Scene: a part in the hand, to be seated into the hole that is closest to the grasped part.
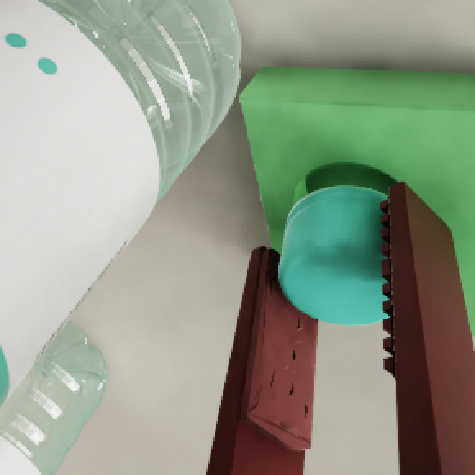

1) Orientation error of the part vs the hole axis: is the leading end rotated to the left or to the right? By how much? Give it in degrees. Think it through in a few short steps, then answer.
Leading end at (350, 233)
10 mm back along its center line: (347, 264)
If it were straight, that would be at (340, 261)
The difference has a component of 7.8 px to the right
At about 4.14 px/mm, that's 7.8 / 4.14 = 1.9 mm
Its rear end leans asin(1.9 / 10) = 11° that way, so its leading end points to the left
Answer: left, 11°
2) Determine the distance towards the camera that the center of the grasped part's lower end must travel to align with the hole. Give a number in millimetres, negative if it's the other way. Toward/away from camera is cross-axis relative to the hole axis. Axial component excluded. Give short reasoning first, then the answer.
Leading end at (350, 233), hole at (355, 215)
Gap along the axis ≈ 6.8 mm
Pushed straight in, it lands at (356, 216)
Its miss has a component of 0.7 px further from the camera
Scale that way ≈ 2.77 px/mm
Offset = 0.7 / 2.77 = 0.3 mm
Answer: 0.3
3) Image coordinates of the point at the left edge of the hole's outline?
(295, 192)
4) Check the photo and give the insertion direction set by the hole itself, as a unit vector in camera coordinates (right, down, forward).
[0.28, -0.57, 0.77]
